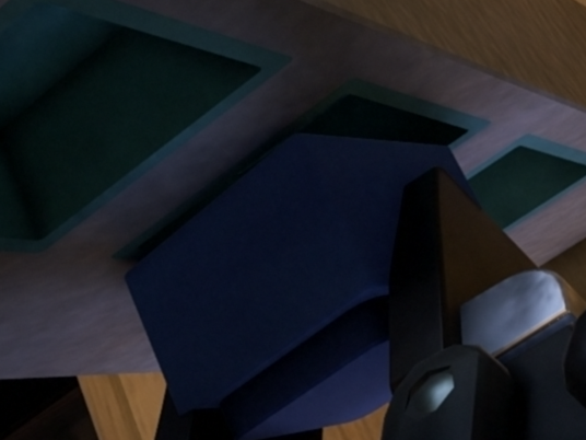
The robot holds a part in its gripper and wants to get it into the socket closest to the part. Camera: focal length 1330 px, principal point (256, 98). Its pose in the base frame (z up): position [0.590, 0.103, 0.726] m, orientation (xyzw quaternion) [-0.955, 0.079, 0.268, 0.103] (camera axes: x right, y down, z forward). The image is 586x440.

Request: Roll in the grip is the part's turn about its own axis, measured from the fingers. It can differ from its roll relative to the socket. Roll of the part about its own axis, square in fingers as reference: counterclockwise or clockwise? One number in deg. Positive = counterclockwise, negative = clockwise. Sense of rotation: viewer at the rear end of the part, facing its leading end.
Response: 8.6
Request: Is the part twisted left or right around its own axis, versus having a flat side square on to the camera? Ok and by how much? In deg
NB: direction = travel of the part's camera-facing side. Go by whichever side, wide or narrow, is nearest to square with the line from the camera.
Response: Left, 34.1°
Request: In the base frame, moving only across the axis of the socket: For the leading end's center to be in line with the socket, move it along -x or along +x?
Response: +x
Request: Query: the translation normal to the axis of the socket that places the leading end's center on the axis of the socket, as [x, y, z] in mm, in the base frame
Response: [2.8, 1.2, -1.9]
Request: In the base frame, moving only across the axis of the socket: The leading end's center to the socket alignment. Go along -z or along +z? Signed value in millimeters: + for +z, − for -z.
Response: -1.9
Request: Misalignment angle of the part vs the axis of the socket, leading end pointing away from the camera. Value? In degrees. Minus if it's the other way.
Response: 0.3
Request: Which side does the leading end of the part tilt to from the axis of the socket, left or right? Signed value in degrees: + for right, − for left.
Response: 0.7
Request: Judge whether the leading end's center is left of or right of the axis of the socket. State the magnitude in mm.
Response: Left, 3.5 mm
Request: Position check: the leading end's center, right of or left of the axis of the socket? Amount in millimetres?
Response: Left, 3.5 mm
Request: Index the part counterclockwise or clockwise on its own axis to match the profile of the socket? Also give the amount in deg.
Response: Clockwise, 8.0°
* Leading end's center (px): (289, 208)
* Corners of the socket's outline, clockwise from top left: (135, 248), (346, 92), (470, 130), (282, 260)
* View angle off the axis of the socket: 70.3°
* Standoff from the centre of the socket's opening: 1.4 mm
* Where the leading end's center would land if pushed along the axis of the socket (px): (284, 198)
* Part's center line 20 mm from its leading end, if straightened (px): (360, 353)
